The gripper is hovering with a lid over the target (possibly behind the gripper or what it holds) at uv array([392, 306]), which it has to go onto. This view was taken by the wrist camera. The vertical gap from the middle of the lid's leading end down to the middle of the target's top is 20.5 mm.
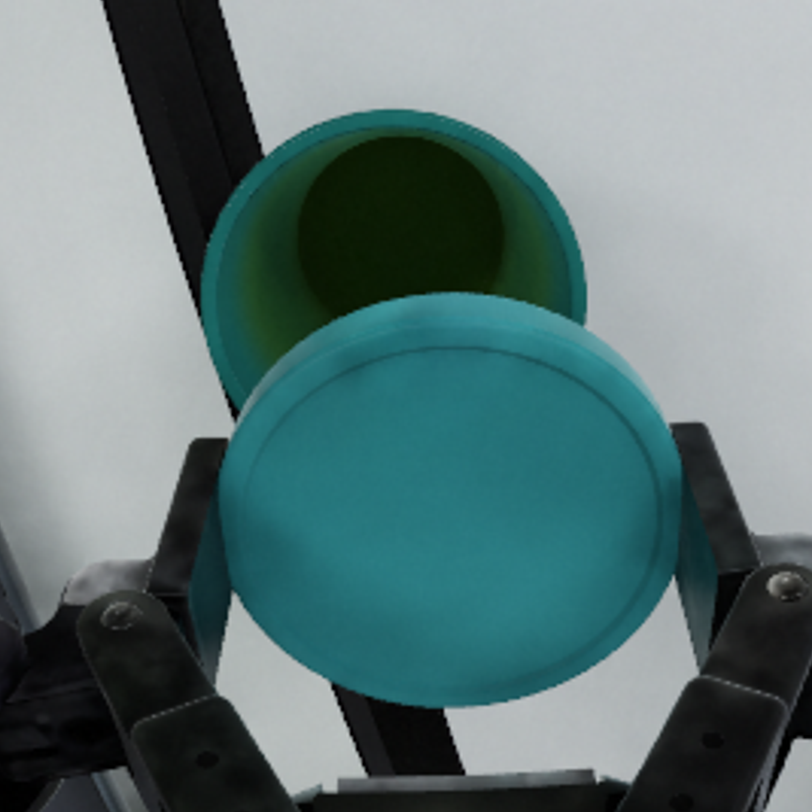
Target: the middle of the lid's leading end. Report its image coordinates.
(451, 502)

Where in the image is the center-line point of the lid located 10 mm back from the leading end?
(451, 537)

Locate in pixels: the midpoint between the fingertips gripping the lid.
(449, 456)

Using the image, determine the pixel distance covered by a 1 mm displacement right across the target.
5.9

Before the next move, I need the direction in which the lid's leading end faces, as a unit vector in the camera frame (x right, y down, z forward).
[0.01, -0.25, 0.97]

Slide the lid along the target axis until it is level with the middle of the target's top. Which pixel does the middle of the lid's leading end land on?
(448, 458)

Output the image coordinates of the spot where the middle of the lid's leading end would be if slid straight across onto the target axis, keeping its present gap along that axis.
(389, 335)

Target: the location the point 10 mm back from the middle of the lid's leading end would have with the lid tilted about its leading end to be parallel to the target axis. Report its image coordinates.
(452, 527)

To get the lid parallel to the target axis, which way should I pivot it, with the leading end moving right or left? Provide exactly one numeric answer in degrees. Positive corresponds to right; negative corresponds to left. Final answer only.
-0.5

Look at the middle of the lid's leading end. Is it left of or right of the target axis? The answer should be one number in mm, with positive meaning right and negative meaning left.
+9.7

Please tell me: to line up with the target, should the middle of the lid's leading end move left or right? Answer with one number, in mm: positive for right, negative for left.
-9.7

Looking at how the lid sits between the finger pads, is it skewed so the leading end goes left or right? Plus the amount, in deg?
0.4 degrees right

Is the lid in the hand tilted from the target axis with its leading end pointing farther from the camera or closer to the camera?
Closer

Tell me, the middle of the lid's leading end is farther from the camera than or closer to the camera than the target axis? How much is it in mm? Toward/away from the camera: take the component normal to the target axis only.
27.5 mm farther
